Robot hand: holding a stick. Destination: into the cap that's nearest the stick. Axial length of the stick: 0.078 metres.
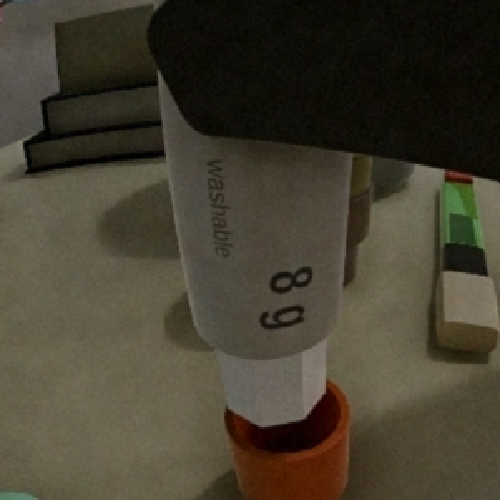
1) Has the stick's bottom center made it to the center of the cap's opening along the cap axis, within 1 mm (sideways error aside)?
No

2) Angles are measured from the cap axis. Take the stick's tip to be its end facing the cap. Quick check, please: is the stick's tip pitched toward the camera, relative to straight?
No
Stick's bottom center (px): (273, 385)

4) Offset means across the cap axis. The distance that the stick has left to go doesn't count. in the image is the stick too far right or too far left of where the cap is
too far left

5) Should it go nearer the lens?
Yes

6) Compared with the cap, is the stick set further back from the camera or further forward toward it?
Further back
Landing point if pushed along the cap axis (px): (276, 409)
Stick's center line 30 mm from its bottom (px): (262, 221)
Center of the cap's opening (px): (286, 411)
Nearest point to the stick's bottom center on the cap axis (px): (285, 386)
